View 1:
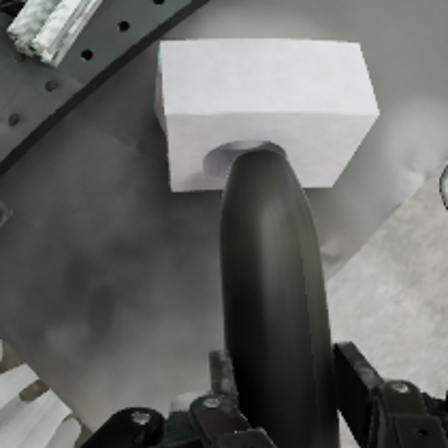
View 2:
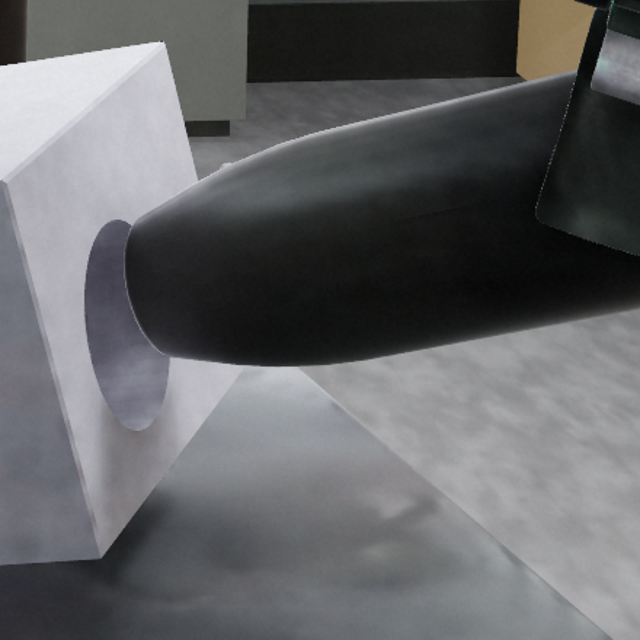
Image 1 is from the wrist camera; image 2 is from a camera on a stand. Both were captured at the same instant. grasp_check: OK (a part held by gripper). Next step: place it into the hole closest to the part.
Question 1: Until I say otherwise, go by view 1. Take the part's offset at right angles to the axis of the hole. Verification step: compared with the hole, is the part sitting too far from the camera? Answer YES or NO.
NO
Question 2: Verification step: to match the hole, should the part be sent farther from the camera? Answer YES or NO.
YES
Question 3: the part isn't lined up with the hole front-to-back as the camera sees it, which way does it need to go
back, away from the camera
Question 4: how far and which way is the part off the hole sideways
5.8 mm right
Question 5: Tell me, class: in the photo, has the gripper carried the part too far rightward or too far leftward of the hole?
It has carried it too far rightward.
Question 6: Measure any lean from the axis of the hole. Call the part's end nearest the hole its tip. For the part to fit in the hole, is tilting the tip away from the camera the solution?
No
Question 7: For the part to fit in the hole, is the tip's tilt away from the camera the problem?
Yes
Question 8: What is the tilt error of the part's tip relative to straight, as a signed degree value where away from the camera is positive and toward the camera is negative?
+5.9°
